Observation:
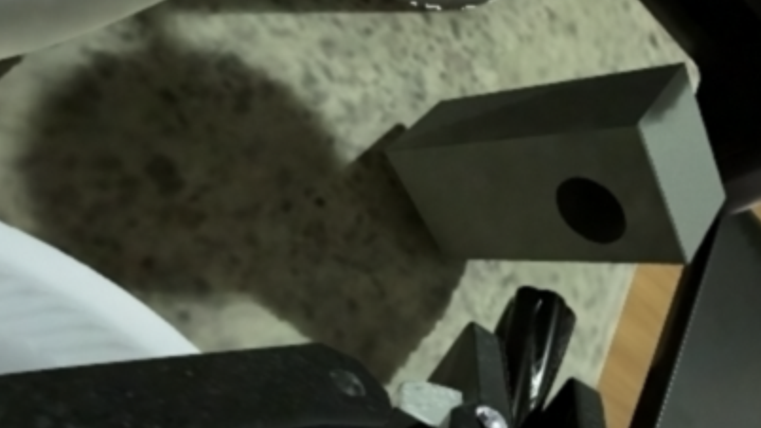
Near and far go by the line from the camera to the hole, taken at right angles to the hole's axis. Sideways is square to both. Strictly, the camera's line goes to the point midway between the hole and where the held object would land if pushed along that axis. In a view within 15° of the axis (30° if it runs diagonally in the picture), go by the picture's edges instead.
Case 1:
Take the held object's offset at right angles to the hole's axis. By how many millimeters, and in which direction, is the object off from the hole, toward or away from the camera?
12 mm away from the camera
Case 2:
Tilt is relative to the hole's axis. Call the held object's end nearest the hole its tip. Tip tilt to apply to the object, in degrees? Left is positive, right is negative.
-11°
